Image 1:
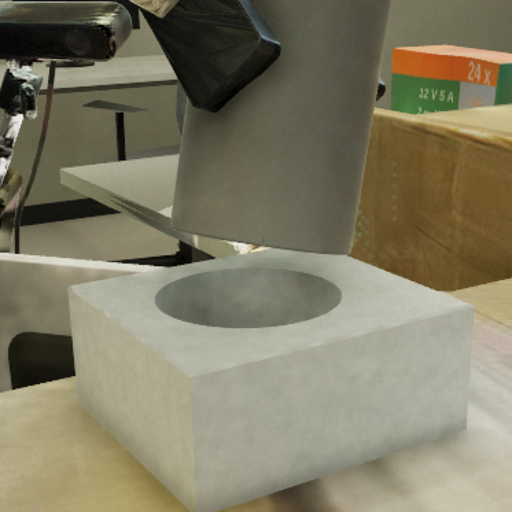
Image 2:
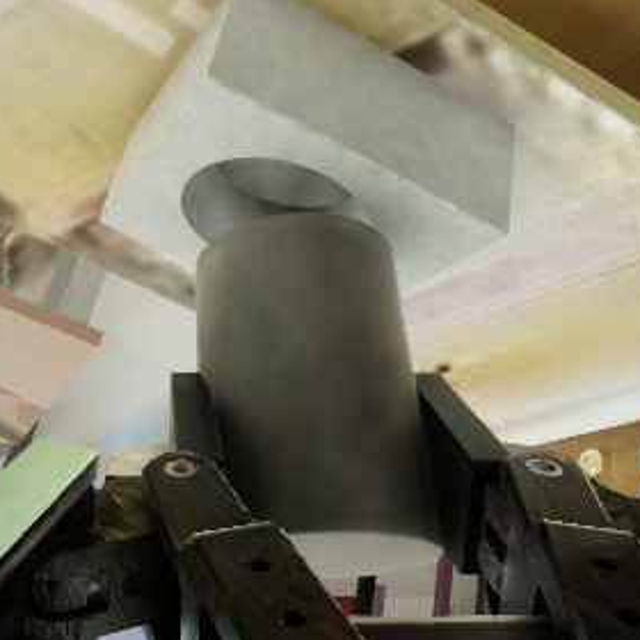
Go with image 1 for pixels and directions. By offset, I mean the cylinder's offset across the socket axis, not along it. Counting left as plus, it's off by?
-3 mm
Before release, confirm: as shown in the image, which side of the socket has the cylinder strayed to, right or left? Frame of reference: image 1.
Right
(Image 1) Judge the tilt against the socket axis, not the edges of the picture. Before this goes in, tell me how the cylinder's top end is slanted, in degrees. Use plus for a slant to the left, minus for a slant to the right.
-10°
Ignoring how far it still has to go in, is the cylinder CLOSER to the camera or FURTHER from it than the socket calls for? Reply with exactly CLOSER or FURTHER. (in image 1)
FURTHER
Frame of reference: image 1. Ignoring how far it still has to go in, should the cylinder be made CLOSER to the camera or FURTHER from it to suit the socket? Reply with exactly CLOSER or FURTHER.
CLOSER
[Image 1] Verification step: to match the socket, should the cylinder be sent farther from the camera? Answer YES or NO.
NO
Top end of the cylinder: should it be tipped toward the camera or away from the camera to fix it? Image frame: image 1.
toward
